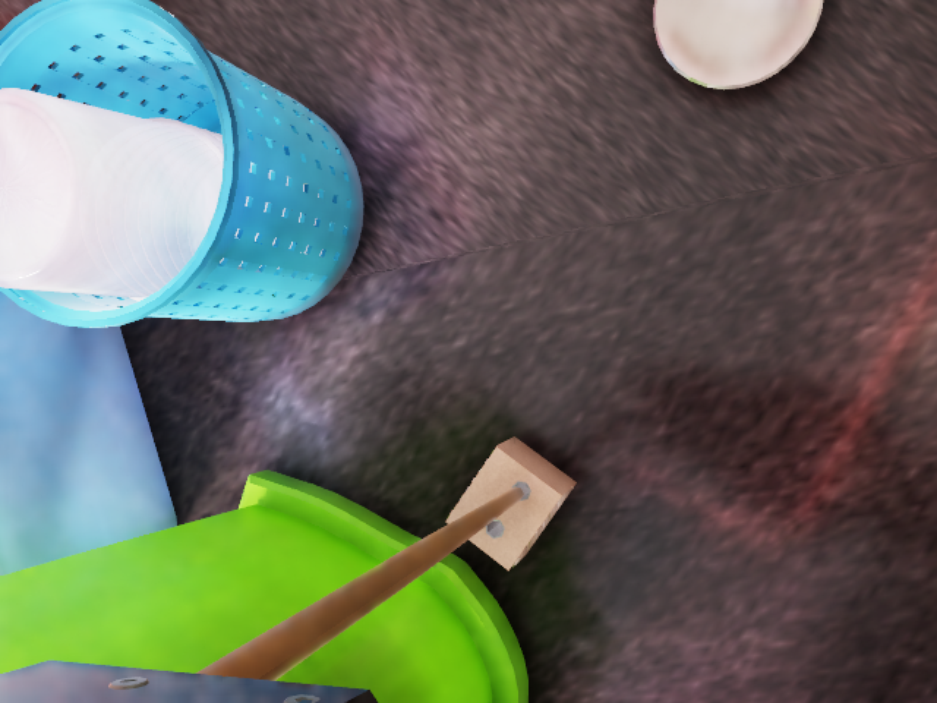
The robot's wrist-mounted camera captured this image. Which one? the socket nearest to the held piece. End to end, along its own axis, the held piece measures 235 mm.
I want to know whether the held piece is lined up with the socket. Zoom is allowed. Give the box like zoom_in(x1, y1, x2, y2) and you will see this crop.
zoom_in(460, 410, 610, 560)
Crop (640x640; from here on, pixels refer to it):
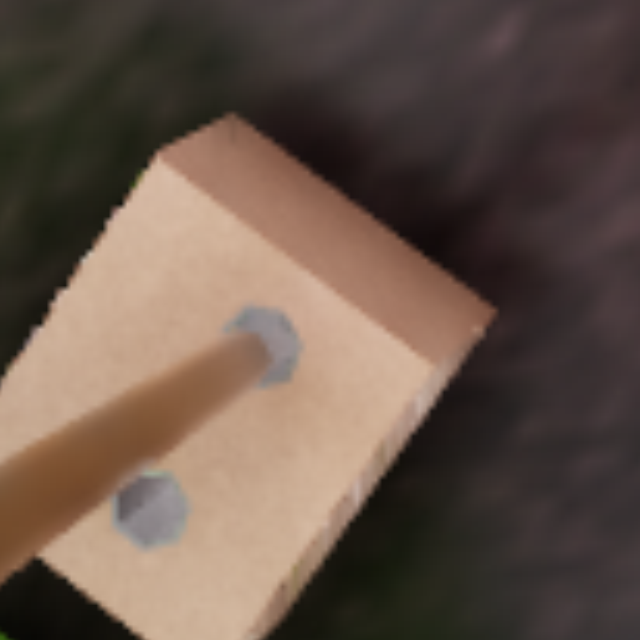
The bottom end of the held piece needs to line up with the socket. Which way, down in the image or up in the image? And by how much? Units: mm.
up, 0.8 mm
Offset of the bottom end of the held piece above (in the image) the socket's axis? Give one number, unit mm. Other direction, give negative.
-0.8
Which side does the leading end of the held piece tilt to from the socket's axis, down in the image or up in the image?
down
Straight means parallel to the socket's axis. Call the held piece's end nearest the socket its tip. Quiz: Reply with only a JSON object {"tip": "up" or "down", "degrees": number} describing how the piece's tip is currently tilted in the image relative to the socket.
{"tip": "down", "degrees": 3}
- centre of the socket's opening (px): (260, 347)
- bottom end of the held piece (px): (242, 358)
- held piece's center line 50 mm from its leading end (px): (76, 467)
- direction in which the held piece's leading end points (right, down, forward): [0.26, 0.00, 0.97]
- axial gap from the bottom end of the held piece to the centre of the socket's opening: 0.4 mm
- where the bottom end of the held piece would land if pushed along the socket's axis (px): (243, 357)
